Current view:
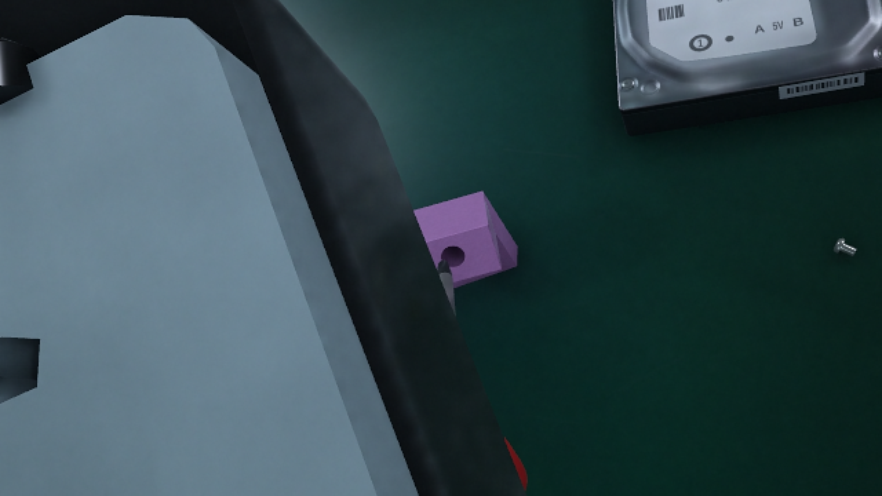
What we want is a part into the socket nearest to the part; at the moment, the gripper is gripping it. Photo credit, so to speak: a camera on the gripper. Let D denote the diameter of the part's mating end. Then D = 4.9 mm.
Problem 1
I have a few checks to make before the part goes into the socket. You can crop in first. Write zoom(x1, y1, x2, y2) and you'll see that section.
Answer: zoom(390, 160, 540, 310)
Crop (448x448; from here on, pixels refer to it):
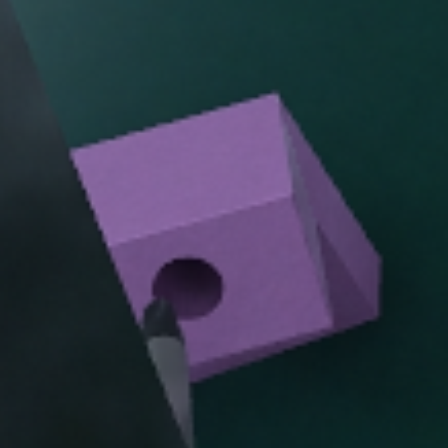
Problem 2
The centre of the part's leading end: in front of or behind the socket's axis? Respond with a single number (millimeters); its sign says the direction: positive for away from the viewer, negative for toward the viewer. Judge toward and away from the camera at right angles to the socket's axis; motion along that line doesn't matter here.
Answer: -10
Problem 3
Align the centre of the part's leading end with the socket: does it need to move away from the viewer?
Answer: yes
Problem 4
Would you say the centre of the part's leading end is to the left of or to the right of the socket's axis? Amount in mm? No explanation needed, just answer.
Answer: left, 3 mm
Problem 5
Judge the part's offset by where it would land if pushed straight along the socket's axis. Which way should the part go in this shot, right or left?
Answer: It should go right.
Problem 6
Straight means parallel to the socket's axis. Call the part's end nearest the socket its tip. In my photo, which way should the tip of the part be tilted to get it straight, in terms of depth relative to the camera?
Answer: Toward the camera
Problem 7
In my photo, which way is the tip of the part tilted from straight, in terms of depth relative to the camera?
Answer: Away from the camera
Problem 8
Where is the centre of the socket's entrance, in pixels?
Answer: (187, 288)
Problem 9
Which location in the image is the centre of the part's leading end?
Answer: (160, 303)
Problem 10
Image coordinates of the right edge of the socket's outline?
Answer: (224, 286)
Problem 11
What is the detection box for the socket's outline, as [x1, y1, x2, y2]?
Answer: [151, 257, 223, 320]
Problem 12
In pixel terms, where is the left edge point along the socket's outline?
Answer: (151, 291)
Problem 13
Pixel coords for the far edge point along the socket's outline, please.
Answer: (189, 320)
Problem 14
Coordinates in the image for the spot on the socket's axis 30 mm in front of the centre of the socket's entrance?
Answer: (198, 424)
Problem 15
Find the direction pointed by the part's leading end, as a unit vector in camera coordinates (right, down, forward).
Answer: [-0.01, -0.38, 0.93]
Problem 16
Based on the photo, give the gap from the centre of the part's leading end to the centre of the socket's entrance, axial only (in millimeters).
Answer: 22 mm
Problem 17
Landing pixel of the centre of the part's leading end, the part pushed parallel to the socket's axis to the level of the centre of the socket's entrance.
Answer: (154, 210)
